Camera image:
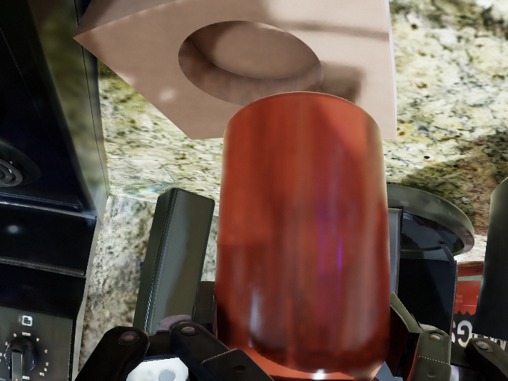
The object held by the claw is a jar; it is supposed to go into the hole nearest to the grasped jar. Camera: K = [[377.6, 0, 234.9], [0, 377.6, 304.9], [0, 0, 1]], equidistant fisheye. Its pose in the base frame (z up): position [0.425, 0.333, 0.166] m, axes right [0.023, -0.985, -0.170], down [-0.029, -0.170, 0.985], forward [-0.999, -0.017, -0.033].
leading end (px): (302, 132)
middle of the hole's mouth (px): (249, 70)
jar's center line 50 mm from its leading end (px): (303, 235)
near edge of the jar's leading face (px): (316, 89)
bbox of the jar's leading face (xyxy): [228, 88, 376, 164]
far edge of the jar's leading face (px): (292, 164)
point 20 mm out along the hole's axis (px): (243, 100)
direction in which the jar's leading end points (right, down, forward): [0.04, -1.00, 0.08]
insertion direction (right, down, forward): [0.17, -0.98, 0.03]
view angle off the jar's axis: 59 degrees
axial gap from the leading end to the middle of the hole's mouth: 36.7 mm
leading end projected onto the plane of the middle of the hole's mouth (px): (310, 72)
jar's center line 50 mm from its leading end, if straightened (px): (287, 235)
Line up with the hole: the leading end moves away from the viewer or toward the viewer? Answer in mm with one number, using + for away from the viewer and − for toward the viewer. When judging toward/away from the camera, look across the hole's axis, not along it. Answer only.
6.4
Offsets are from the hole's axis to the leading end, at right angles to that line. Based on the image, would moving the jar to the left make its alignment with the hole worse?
No
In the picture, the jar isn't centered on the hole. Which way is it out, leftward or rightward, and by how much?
Rightward, 30.2 mm
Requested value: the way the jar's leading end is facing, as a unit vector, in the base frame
[-0.05, 0.12, -0.99]
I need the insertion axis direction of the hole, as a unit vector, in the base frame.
[0.00, 0.00, -1.00]
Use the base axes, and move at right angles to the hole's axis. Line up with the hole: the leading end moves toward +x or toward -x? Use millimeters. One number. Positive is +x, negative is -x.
-7.3
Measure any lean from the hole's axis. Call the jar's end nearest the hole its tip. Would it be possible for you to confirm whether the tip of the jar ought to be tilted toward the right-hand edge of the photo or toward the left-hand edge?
It ought to be tilted toward the right-hand edge.
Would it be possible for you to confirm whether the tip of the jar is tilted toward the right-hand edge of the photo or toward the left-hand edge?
It is tilted toward the left-hand edge.
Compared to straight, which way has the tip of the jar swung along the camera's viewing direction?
Away from the camera
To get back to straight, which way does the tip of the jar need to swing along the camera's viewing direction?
Toward the camera
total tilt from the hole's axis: 8 degrees
